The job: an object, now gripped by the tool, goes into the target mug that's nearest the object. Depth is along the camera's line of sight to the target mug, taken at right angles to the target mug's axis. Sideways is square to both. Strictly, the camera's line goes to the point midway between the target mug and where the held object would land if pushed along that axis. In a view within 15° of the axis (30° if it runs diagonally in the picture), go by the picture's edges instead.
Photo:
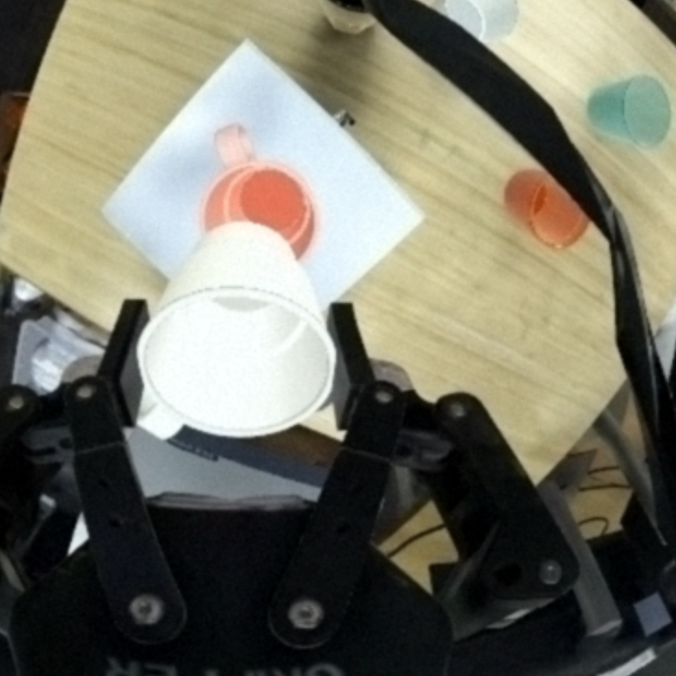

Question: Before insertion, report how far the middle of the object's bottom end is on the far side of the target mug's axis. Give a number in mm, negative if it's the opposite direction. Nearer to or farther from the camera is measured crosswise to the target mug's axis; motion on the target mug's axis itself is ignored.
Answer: 12

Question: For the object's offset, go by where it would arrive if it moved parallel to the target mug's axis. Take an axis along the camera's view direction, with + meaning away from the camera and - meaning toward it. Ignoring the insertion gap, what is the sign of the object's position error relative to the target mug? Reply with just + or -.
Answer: +

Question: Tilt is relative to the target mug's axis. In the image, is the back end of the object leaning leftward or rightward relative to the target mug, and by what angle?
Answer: Rightward, 11.4°

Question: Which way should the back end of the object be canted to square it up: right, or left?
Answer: It should be canted left.

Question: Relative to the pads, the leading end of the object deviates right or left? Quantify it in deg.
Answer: 1.1° right

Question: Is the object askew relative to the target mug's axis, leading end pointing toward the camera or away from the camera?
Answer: toward

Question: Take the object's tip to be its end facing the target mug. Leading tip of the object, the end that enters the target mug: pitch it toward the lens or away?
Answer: Away
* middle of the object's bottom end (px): [243, 269]
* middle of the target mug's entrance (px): [257, 222]

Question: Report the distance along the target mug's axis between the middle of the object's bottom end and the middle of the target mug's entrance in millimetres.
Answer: Hard to tell from this far: probably 32 to 55 mm. A closer look would help.
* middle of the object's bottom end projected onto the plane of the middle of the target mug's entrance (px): [255, 246]
